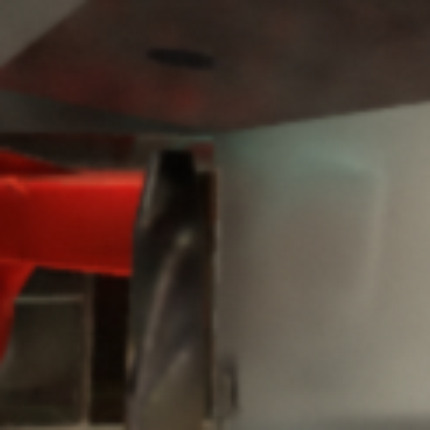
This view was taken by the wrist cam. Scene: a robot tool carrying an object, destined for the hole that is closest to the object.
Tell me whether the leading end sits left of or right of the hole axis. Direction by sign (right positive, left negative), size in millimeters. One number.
0

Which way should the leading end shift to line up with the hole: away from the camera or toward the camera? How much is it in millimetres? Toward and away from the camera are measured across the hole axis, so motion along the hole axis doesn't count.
Hard to tell from this view: somewhere between 3 mm toward and 7 mm away. I'd look again from closer, or from another side.

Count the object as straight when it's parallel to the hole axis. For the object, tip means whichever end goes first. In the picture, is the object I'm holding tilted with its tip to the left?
Yes

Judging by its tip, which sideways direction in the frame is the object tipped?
Left
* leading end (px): (171, 152)
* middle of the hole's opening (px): (183, 59)
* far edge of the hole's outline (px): (182, 67)
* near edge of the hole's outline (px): (184, 50)
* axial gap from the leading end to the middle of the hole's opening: 13 mm
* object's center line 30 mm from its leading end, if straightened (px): (135, 391)
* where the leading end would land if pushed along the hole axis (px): (184, 61)
